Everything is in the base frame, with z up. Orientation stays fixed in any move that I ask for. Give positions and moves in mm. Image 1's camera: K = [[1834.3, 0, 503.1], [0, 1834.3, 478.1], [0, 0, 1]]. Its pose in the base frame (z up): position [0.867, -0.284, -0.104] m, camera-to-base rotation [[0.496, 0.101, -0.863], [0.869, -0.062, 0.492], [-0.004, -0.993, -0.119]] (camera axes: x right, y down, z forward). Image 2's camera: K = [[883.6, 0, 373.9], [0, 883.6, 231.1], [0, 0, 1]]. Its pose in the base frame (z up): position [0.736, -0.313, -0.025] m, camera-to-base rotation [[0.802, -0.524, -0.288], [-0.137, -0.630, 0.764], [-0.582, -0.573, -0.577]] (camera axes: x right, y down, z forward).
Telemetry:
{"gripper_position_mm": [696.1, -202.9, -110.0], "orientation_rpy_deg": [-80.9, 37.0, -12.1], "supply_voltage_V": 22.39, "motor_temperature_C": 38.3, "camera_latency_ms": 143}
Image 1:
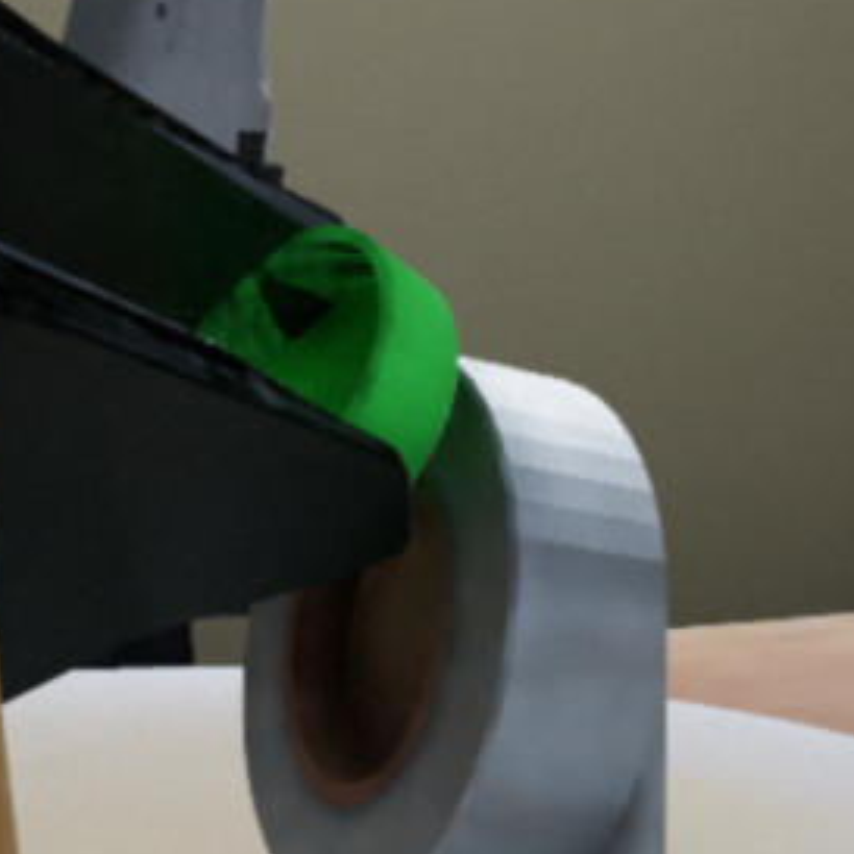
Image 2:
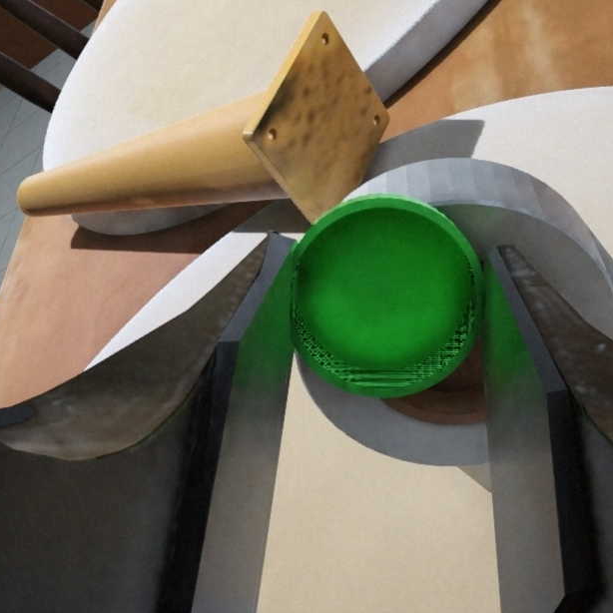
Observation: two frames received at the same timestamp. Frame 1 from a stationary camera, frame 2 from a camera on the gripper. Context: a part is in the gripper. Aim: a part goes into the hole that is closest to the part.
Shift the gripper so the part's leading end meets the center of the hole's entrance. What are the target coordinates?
[697.2, -202.8, -133.1]
